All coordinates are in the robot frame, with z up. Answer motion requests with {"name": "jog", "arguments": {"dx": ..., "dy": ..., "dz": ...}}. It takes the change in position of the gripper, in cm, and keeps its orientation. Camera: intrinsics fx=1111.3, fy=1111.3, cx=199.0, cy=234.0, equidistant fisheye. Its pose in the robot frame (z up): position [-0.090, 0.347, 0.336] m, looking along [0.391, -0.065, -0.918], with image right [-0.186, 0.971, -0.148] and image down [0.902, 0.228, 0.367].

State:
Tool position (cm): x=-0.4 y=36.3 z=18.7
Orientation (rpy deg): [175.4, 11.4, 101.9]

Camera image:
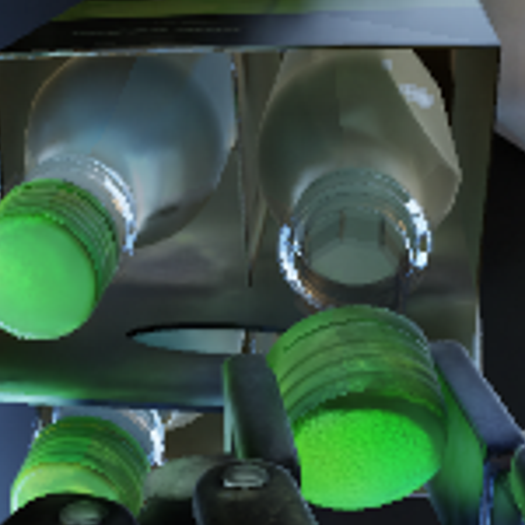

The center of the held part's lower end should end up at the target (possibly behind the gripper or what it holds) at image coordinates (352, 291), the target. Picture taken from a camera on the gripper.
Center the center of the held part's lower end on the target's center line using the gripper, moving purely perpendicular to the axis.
{"name": "jog", "arguments": {"dx": -0.1, "dy": 0.0, "dz": 0.0}}
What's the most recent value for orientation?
[175.4, 11.4, 101.9]
